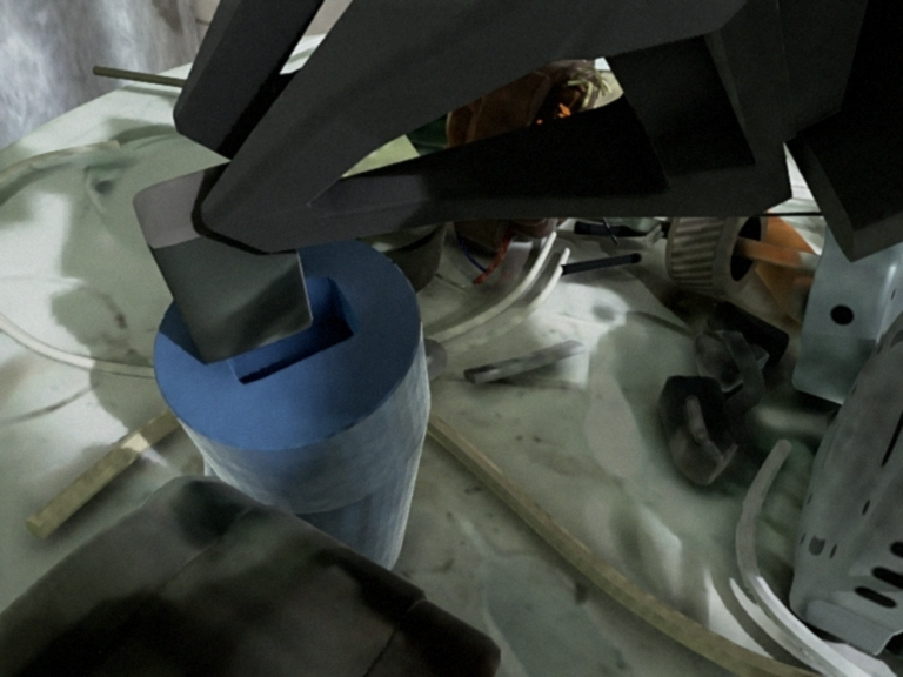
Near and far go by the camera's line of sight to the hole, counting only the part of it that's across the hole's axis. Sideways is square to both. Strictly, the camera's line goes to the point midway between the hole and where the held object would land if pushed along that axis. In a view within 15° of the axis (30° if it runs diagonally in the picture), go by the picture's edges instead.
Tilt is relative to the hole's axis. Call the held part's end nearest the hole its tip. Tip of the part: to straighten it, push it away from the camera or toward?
Toward
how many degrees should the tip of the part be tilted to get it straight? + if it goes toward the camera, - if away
+4°
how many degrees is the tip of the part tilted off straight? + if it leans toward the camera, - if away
-4°
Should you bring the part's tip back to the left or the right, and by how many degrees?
The right, 3°
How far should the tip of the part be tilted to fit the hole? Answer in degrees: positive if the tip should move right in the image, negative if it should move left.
+3°
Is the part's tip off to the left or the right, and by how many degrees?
The left, 3°
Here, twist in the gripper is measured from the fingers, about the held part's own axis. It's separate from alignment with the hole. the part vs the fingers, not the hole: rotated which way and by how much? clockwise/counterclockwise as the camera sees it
counterclockwise, 10°
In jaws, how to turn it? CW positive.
+10°
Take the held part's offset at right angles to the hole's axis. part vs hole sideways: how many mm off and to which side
6.0 mm, left
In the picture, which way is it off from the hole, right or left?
left
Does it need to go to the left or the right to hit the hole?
right
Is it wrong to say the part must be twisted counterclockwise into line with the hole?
No
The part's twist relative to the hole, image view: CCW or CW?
CW
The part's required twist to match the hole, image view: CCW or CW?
CCW
